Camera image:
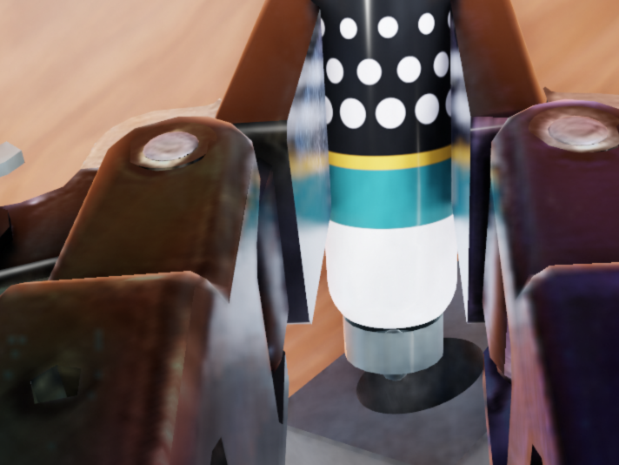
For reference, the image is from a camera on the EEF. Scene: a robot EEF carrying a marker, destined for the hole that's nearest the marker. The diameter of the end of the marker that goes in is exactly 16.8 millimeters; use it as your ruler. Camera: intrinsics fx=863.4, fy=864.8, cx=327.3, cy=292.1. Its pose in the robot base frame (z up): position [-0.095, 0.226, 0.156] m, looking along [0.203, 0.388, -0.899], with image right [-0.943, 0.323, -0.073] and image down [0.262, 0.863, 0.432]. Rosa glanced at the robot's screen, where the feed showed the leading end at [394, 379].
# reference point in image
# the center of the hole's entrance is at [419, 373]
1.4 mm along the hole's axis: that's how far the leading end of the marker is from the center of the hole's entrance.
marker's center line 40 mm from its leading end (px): [384, 77]
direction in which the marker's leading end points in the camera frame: [0.06, 0.92, 0.39]
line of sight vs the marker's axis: 61 degrees
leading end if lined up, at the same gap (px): [416, 365]
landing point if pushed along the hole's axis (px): [397, 387]

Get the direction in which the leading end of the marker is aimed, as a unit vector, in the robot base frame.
[0.26, 0.96, 0.04]

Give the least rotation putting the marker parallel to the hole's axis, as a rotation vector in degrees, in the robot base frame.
[-2, 0, 15]

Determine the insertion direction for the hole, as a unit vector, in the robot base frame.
[0.00, 1.00, 0.00]

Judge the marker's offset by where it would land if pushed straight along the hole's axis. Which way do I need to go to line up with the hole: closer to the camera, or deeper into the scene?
Deeper into the scene.

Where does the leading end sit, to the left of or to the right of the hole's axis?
left

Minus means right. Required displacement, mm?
-3.4 mm

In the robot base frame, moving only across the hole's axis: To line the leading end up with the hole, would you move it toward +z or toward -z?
-z

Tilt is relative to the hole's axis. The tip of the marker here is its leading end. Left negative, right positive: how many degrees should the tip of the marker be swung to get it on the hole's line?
15°

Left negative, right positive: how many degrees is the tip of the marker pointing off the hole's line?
-15°
